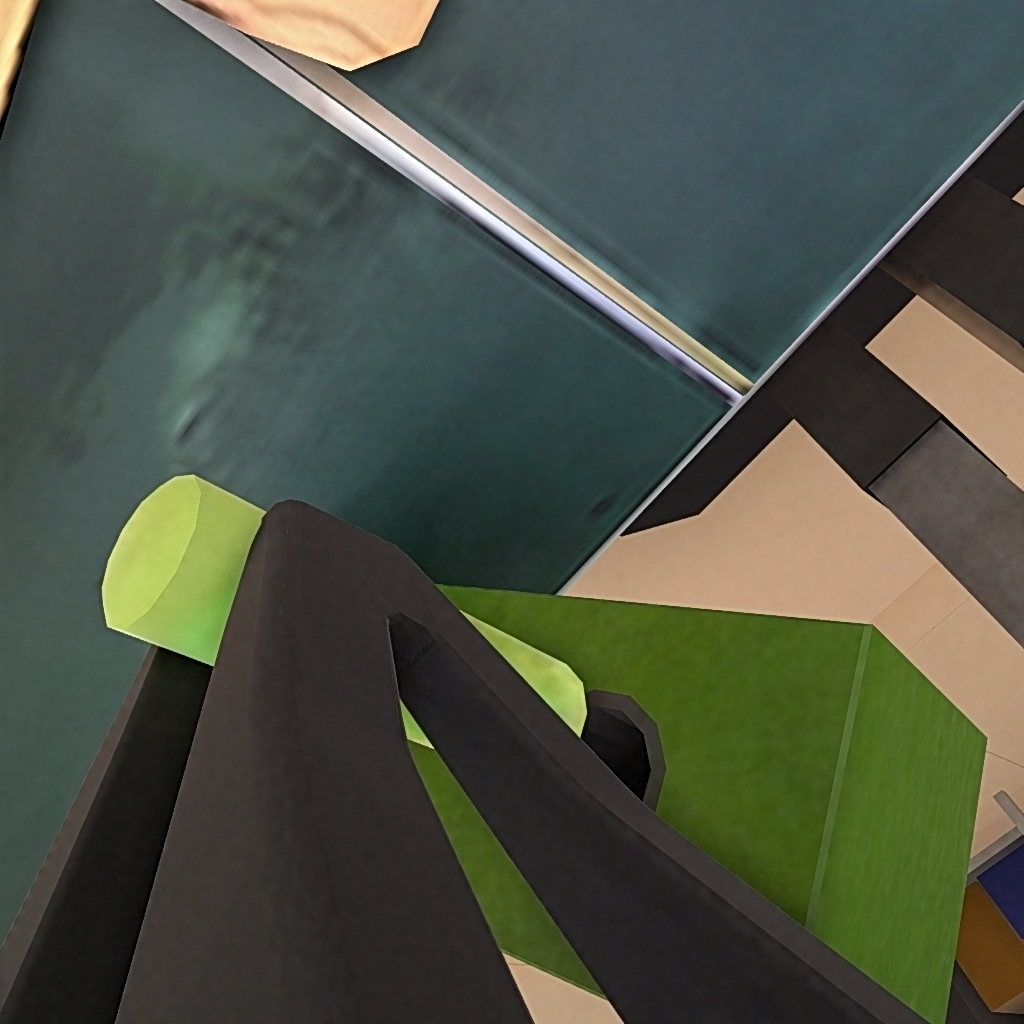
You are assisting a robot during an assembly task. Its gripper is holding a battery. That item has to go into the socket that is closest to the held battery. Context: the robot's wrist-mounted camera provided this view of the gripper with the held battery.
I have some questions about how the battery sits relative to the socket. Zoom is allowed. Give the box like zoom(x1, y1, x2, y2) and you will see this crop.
zoom(470, 550, 770, 850)
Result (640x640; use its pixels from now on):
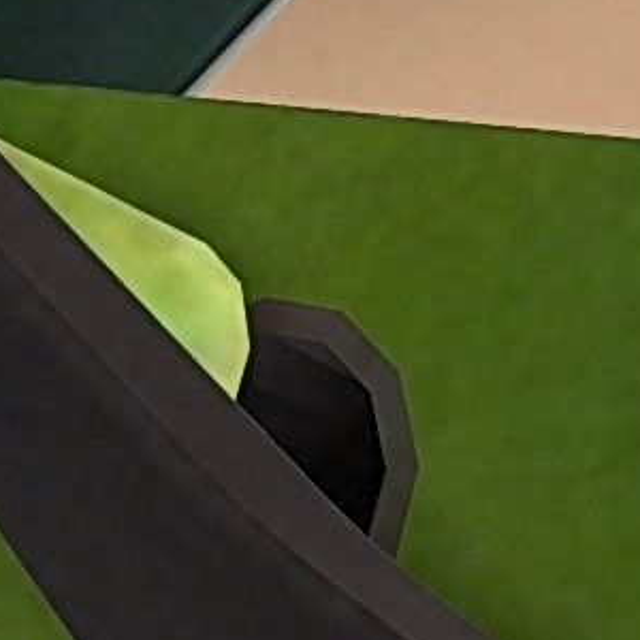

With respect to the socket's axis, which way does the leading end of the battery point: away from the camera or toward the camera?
Toward
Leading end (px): [158, 369]
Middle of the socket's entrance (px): [253, 478]
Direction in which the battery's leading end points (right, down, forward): [0.67, 0.42, 0.60]
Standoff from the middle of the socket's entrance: 11.1 mm
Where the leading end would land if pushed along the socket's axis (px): [274, 424]
